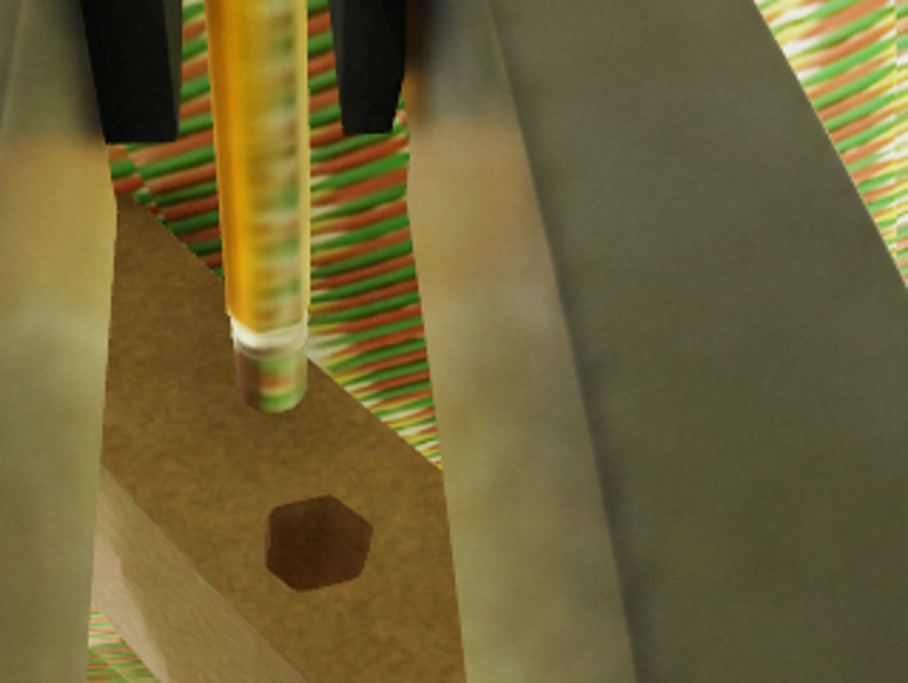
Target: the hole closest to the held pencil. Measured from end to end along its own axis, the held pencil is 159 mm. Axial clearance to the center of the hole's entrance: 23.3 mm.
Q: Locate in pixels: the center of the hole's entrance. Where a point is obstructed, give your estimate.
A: (314, 542)
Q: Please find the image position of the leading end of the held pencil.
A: (272, 392)
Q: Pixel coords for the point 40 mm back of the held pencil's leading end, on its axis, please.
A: (259, 91)
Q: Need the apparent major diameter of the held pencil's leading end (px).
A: 68 px
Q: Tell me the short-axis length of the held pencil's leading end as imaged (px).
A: 51 px
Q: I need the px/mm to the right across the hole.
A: 9.0
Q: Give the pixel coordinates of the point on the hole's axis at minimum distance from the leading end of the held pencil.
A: (329, 432)
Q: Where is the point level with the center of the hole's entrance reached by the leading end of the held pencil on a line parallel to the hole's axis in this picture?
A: (264, 505)
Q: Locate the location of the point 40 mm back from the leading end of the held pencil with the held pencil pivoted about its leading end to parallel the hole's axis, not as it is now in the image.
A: (288, 97)
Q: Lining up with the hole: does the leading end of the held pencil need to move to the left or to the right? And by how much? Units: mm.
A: Right, 6 mm
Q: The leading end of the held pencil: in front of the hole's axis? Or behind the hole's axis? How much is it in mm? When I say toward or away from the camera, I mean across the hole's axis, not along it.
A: Behind, 5 mm
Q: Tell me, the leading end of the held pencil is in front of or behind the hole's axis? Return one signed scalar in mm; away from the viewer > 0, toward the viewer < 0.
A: +5
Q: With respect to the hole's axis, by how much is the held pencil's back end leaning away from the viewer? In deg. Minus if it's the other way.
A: +1
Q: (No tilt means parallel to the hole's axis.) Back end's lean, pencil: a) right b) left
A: b
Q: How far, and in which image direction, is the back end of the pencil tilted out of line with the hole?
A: 3° to the left
